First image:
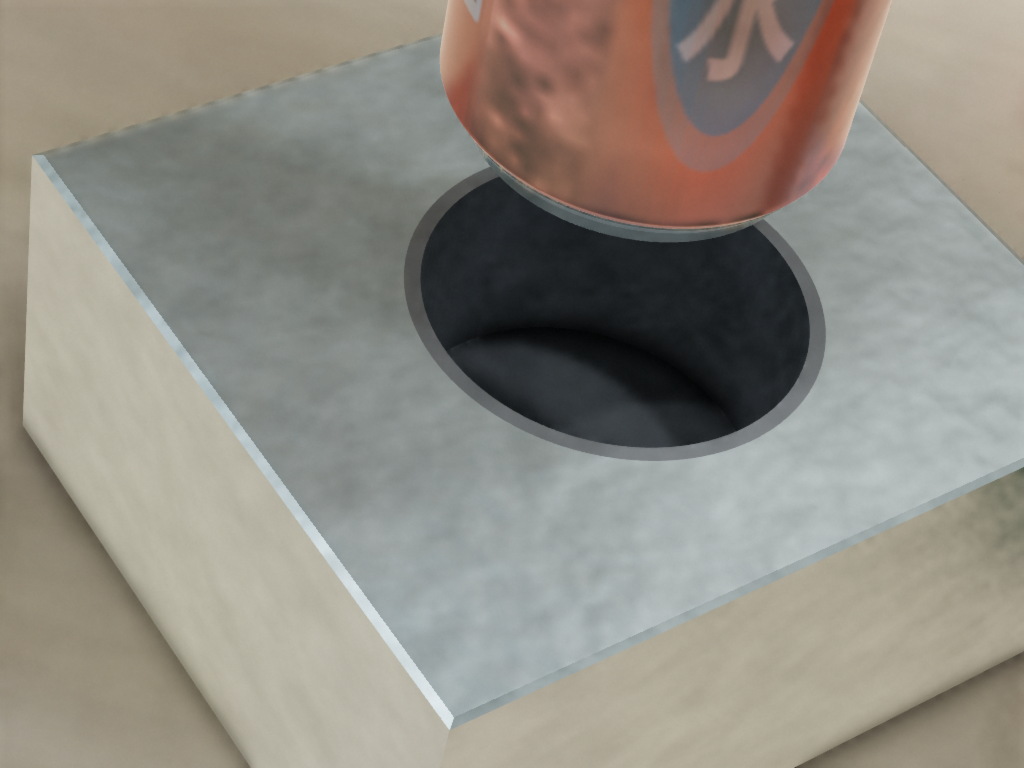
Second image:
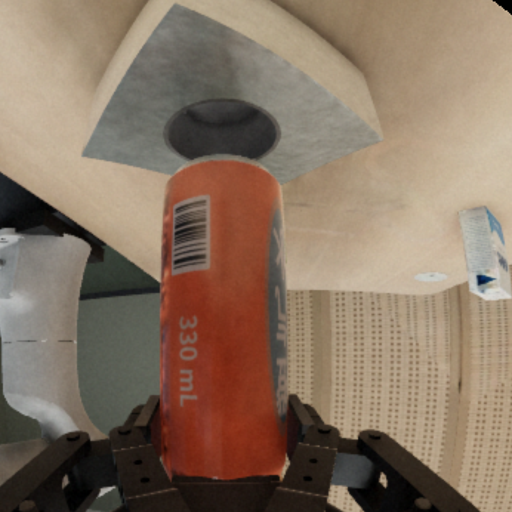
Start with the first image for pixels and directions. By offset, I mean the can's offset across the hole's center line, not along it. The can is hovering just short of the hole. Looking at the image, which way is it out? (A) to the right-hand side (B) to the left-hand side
B
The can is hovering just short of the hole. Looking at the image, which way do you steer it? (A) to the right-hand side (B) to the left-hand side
A
